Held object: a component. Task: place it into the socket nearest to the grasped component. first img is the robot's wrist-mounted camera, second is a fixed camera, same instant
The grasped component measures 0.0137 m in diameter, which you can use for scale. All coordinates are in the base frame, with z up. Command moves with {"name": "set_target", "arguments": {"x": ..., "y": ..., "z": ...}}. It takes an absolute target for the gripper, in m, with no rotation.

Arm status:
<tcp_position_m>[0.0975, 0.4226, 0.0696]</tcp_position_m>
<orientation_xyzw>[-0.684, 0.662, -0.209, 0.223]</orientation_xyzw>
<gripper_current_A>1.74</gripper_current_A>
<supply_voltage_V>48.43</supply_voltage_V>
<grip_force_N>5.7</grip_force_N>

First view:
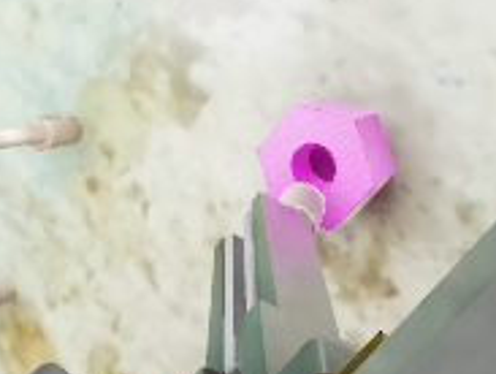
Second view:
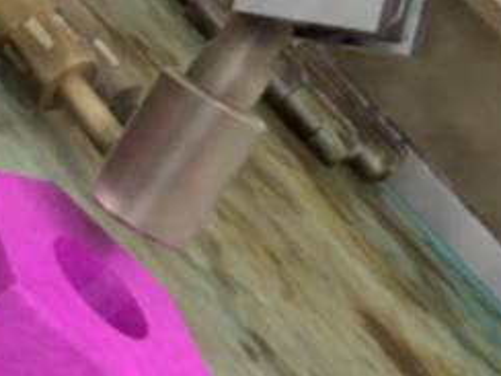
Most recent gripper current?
1.74 A
